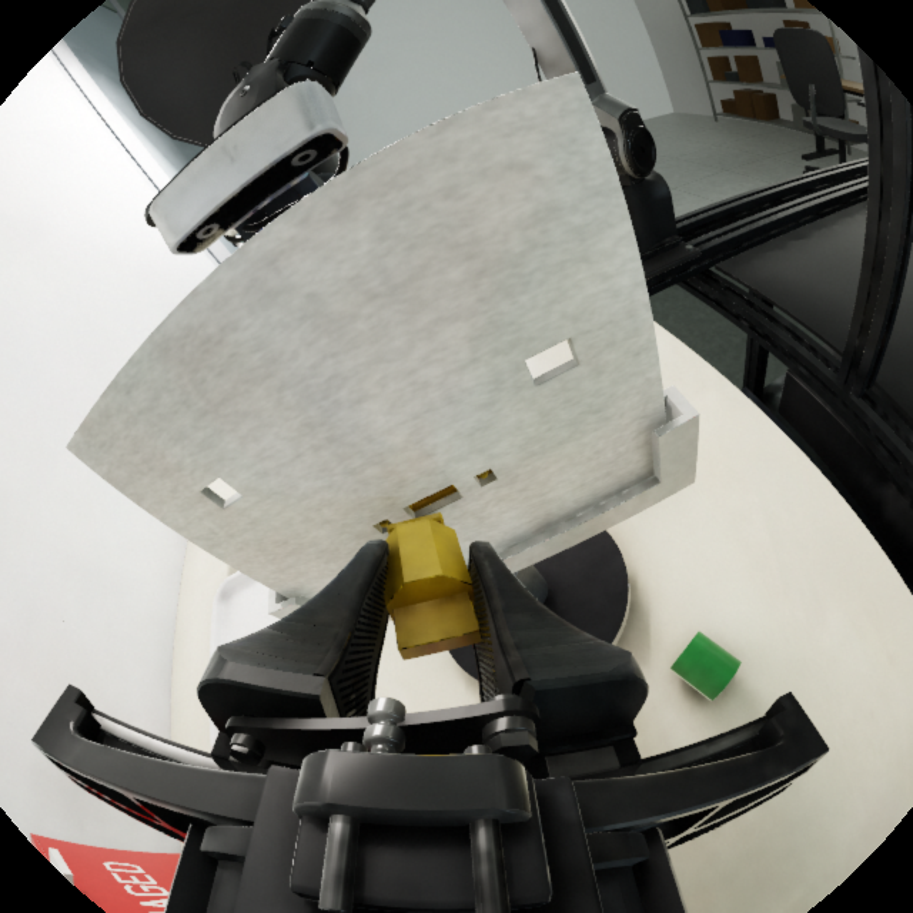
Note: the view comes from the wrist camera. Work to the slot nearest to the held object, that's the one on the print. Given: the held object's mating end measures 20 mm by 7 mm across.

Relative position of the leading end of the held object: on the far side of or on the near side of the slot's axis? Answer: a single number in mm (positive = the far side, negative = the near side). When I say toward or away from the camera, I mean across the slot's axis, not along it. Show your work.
Leading end at (415, 524), slot at (433, 503)
Gap along the axis ≈ 12.7 mm
Pushed straight in, it lands at (411, 497)
Its miss has a component of 9.4 px to the near side
Scale that way ≈ 1.68 px/mm
Offset = 9.4 / 1.68 = 5.6 mm
Final answer: -5.6

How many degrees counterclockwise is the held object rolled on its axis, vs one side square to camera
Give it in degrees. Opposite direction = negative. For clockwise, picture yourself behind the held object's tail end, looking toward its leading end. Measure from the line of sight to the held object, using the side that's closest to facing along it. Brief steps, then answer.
Across its leading end, its midline runs from (388, 530) to (442, 517)
Square to the camera, that would run from (388, 529) to (442, 519)
So it's rolled about 4° counterclockwise
Final answer: 4

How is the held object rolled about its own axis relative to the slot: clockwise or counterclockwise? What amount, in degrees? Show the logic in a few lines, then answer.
Across its leading end, its midline runs from (388, 530) to (442, 517)
Matched to the slot, that would run from (392, 537) to (439, 510)
So it's rolled about 21° clockwise
Final answer: clockwise, 21°

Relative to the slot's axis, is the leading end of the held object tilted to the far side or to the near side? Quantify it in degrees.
far side, 14°
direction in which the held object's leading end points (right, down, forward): [-0.20, -0.48, 0.85]
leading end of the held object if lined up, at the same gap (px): (438, 529)
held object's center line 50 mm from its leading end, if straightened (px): (438, 657)
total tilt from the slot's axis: 14°
